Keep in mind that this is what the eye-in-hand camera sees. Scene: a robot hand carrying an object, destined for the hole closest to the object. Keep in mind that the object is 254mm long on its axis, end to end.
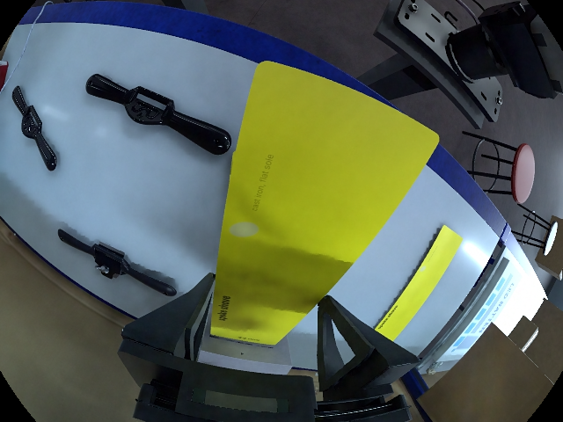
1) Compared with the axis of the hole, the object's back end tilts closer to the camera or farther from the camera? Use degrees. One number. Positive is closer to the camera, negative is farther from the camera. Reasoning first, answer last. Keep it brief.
If it were straight, the object would be seen about 42° from end-on
It's seen about 17° from end-on
Its back end leans 42 - 17 = 25° closer to the camera, so its leading end points farther from the camera
=> 25
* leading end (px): (243, 340)
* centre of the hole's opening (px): (242, 342)
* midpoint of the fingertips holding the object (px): (270, 291)
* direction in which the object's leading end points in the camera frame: [-0.29, 0.73, 0.62]
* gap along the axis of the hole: 3.7 mm
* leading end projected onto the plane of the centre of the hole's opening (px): (242, 342)
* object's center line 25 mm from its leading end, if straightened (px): (248, 326)
